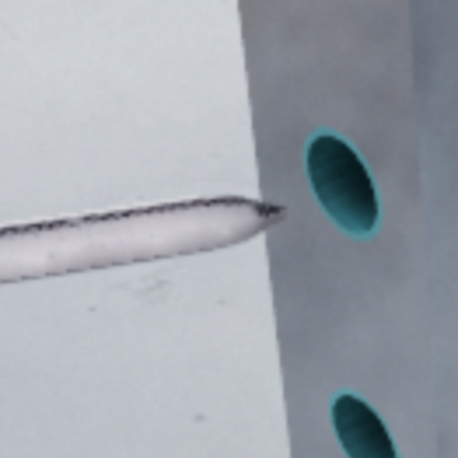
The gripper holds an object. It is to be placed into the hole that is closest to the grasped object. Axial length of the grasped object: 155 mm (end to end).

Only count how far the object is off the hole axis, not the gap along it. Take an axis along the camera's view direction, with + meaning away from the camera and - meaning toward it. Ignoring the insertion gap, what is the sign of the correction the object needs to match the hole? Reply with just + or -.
+
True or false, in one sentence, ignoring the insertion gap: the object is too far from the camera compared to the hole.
False, it is not too far from the camera.
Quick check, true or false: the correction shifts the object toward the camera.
False
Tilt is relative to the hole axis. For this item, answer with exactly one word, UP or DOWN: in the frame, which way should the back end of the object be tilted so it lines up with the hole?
DOWN
